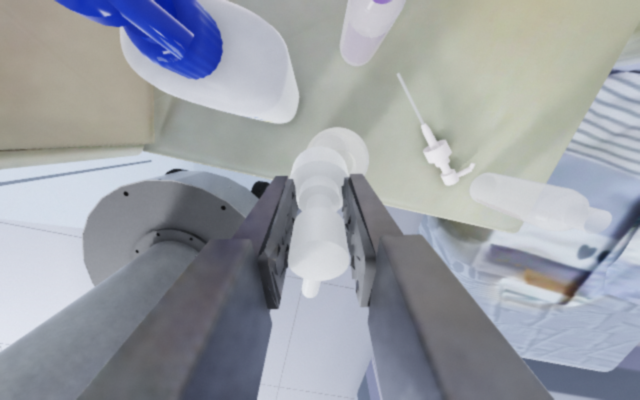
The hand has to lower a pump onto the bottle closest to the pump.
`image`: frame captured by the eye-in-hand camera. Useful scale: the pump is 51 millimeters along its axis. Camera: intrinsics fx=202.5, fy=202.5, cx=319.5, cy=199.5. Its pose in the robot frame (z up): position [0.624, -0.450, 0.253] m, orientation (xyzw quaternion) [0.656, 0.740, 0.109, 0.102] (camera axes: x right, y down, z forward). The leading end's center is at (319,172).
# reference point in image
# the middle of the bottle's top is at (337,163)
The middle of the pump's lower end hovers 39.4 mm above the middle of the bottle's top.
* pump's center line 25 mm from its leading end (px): (318,205)
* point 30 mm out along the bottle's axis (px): (342,171)
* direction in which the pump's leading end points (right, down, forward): [0.01, -0.59, 0.81]
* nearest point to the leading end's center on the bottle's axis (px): (344,174)
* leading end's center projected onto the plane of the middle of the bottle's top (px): (320,162)
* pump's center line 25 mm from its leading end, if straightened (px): (319,184)
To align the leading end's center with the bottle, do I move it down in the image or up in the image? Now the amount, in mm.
0.9 mm down
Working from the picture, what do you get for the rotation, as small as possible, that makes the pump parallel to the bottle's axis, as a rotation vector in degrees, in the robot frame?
[2, -19, 0]
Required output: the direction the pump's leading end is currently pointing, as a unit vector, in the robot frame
[-0.32, -0.03, -0.95]
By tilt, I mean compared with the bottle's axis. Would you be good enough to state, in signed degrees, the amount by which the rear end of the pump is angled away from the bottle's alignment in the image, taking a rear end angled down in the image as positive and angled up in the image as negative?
+19°
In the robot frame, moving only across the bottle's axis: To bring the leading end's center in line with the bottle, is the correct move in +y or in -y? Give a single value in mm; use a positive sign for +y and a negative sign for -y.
11.4
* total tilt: 19 degrees
